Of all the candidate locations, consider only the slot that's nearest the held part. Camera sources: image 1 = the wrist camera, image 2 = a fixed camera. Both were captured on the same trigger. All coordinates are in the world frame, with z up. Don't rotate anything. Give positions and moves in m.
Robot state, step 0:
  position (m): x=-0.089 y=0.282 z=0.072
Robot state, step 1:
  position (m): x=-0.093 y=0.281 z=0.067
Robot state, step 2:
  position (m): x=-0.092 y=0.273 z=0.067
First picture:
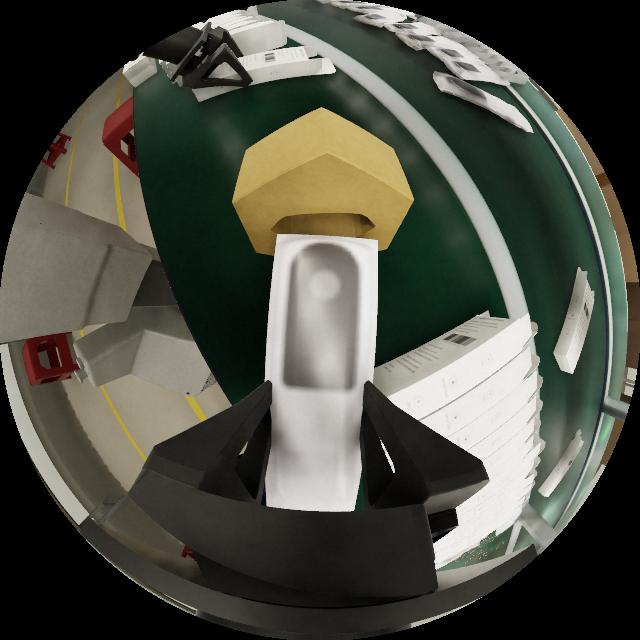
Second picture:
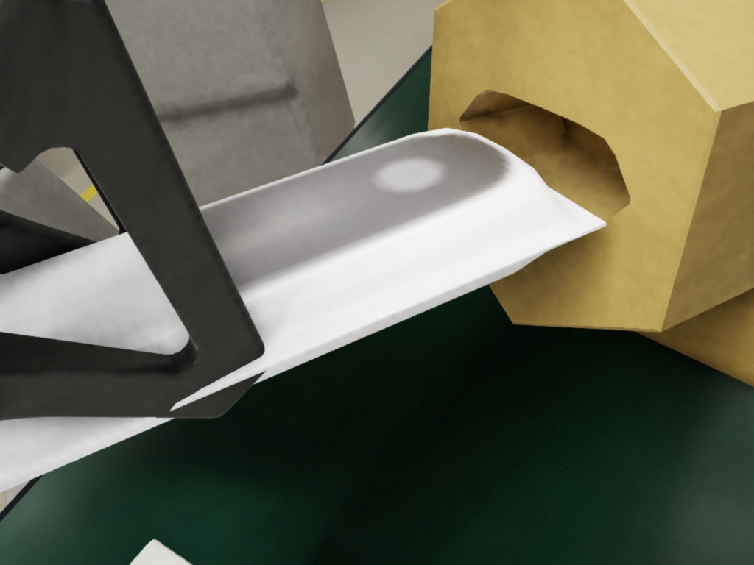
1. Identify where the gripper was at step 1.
x=-0.093 y=0.281 z=0.067
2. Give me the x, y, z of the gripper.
x=-0.092 y=0.273 z=0.067
